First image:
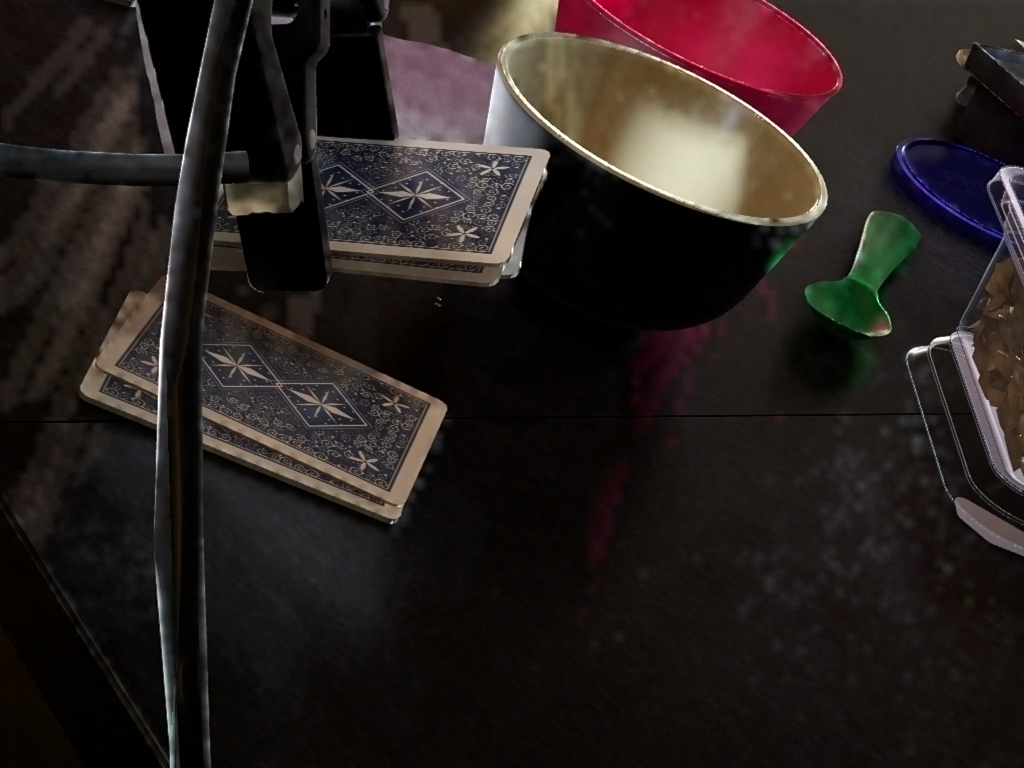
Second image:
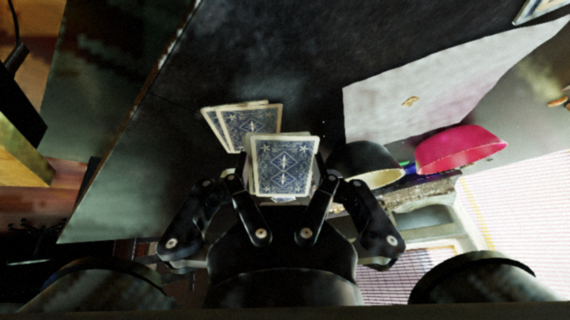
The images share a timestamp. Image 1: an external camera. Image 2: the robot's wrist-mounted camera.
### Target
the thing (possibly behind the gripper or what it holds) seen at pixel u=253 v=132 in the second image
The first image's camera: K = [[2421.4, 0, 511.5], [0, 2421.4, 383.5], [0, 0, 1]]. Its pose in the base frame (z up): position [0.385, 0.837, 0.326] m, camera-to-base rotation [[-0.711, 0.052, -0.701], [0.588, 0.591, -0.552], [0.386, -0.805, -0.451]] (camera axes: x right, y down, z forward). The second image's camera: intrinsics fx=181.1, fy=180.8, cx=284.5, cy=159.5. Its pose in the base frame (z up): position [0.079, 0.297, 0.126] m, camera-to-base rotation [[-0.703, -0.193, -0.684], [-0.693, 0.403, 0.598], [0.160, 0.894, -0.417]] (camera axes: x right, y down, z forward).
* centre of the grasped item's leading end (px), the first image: (367, 215)
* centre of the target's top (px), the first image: (279, 384)
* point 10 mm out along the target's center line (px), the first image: (291, 355)
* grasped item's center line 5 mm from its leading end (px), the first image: (366, 199)
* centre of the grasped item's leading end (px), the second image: (279, 167)
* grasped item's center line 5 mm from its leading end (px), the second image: (279, 170)
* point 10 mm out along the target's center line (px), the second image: (253, 140)
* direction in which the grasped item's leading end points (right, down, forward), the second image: [-0.02, -0.66, 0.75]
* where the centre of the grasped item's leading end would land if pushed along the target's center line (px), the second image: (273, 132)
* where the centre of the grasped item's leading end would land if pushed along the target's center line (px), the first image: (308, 352)

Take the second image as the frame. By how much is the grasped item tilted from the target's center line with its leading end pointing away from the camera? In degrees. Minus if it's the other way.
24

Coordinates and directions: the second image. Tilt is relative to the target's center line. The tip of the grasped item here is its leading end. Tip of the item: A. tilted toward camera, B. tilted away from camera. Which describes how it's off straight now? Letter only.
B

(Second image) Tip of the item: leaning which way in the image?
Right

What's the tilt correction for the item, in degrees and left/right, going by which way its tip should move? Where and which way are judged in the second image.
8° left

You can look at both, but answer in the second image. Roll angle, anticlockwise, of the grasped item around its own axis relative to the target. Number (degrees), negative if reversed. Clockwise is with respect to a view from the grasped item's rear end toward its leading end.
1

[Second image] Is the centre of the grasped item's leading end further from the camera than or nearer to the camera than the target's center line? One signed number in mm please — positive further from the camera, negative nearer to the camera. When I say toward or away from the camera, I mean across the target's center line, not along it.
4

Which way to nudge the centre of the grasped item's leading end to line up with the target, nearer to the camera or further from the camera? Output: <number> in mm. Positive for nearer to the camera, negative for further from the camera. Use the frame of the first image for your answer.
24

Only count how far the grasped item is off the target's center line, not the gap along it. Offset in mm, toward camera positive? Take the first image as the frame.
-24 mm

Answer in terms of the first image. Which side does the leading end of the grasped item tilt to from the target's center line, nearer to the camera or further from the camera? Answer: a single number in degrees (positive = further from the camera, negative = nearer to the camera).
8

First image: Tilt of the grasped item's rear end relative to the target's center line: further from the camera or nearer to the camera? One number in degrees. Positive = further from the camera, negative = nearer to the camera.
-8
